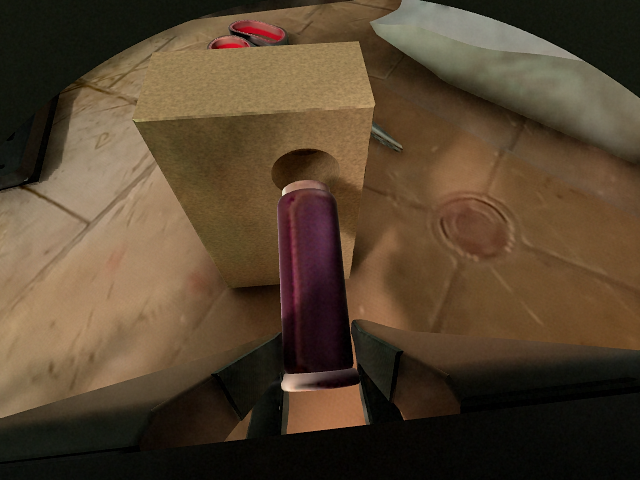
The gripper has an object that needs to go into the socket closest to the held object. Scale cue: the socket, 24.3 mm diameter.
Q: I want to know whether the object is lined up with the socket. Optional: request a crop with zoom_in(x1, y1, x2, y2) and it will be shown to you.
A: zoom_in(170, 30, 550, 410)
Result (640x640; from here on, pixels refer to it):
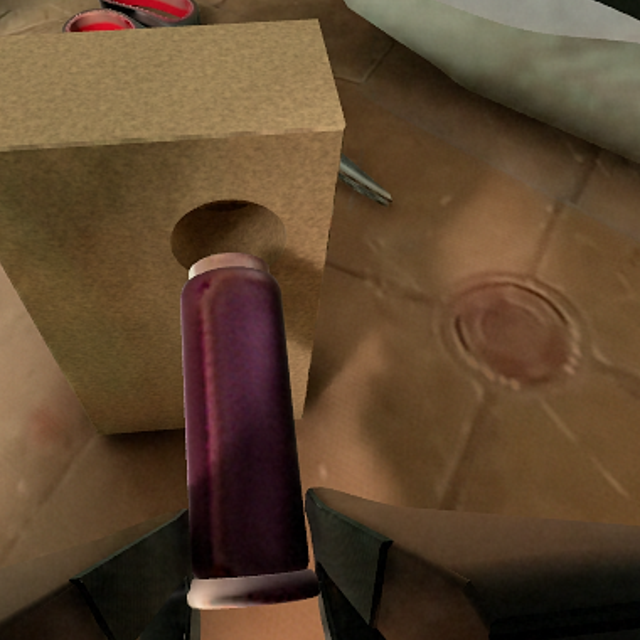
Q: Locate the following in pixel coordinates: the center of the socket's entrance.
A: (229, 243)
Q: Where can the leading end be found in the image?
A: (229, 270)
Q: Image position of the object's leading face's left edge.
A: (188, 273)
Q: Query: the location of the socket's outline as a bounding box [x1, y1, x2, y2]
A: [170, 199, 286, 280]
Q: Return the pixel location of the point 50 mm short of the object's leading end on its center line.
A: (248, 529)
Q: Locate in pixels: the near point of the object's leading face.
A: (227, 251)
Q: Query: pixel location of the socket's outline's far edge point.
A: (231, 280)
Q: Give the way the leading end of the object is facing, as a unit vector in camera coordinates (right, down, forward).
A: [-0.08, -0.95, 0.31]
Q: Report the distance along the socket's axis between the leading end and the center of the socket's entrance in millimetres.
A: 8 mm
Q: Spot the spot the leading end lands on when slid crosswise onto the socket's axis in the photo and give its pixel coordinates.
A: (231, 271)
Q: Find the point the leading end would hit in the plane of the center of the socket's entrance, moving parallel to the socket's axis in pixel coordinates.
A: (226, 242)
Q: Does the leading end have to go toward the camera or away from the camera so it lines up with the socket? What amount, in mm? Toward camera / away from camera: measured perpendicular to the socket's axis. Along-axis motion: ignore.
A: 0 mm
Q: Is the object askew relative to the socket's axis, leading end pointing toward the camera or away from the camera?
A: Toward
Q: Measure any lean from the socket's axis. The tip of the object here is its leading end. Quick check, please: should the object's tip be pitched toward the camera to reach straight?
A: No
